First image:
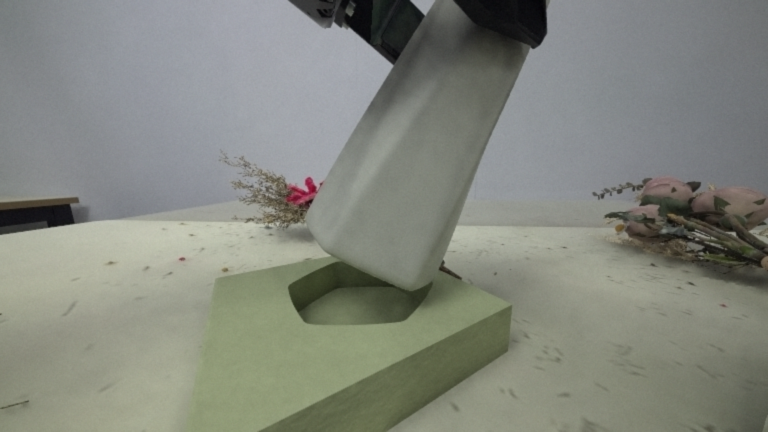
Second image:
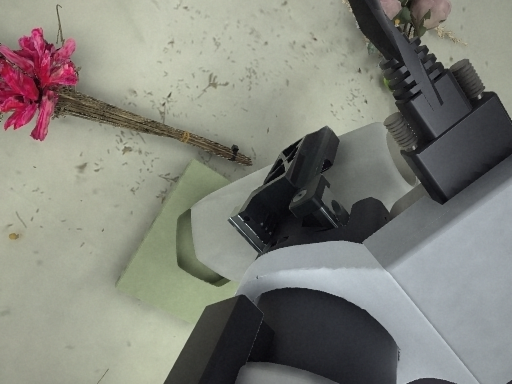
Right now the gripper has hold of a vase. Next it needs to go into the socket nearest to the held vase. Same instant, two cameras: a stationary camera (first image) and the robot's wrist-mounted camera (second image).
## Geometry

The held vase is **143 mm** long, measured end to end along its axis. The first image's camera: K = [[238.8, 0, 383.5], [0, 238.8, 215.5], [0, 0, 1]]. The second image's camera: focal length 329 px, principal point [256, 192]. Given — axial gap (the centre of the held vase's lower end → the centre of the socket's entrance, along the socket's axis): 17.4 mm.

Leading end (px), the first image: [369, 250]
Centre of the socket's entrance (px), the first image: [361, 283]
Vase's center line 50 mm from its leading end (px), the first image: [412, 164]
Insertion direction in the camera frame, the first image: [0.01, 0.98, 0.18]
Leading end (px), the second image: [228, 234]
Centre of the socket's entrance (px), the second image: [218, 239]
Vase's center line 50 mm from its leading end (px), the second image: [273, 214]
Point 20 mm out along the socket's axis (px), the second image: [225, 240]
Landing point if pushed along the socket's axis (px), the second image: [221, 234]
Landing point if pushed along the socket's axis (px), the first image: [370, 281]

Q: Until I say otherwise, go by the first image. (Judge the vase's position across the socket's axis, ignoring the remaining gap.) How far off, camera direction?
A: 2.3 mm too far from the camera.

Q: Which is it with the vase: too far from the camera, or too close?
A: Too far from the camera, 2.3 mm.

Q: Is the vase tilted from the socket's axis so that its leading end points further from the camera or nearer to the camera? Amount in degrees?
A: Nearer, 0.9°

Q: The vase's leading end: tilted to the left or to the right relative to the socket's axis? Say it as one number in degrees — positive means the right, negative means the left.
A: -26.9
